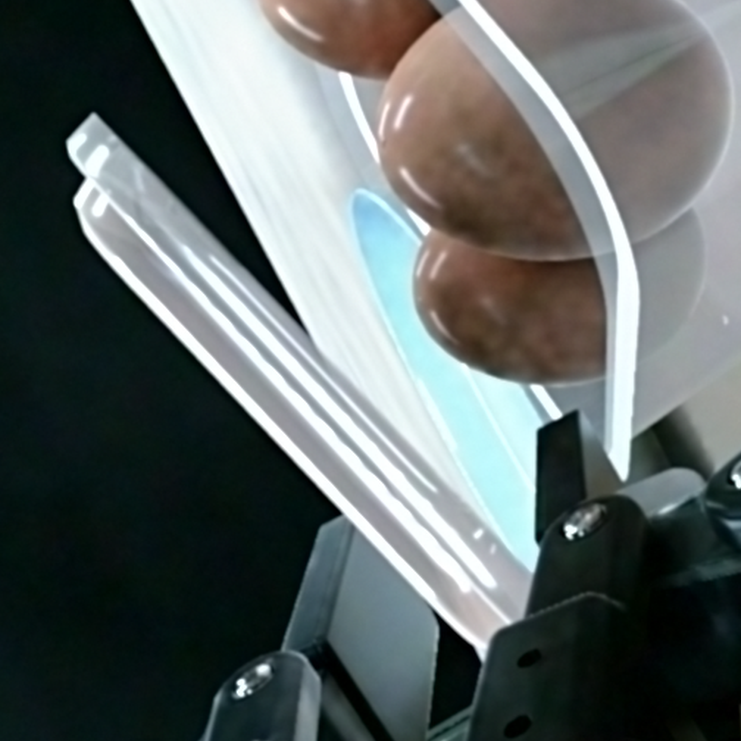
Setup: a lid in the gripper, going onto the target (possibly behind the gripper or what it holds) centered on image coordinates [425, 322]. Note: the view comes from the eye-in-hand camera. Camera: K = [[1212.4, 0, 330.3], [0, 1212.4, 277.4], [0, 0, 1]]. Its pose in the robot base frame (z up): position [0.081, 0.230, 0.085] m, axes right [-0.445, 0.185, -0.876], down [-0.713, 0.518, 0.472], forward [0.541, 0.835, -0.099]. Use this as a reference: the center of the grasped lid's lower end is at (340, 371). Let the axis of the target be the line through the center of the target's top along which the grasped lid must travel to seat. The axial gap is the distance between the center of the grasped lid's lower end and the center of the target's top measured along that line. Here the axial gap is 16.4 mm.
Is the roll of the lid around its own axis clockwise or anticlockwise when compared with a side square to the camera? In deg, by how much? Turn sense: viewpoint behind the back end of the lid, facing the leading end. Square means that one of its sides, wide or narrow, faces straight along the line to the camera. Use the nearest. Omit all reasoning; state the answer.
1° clockwise
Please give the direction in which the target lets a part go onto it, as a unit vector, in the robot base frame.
[0.00, 0.00, -1.00]
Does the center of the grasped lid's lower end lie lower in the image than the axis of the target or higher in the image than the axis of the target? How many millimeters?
0.3 mm lower
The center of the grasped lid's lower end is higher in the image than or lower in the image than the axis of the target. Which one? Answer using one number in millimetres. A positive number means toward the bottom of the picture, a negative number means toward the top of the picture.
+0.3
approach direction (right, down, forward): [0.88, -0.47, 0.10]
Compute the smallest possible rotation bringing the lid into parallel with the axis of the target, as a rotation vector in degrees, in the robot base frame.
[11, 11, 0]
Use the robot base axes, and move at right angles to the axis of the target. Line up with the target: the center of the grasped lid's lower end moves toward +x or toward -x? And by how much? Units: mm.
0.3 mm +x
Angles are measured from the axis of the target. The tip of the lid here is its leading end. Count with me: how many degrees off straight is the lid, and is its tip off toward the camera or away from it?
4 degrees, toward the camera.
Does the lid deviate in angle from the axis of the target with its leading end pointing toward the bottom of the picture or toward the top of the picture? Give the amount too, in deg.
15° up
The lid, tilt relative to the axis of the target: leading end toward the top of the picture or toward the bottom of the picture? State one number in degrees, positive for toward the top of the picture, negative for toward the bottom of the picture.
+15
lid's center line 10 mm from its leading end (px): (297, 412)
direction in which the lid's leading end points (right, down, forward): [0.72, -0.69, 0.04]
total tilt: 16°
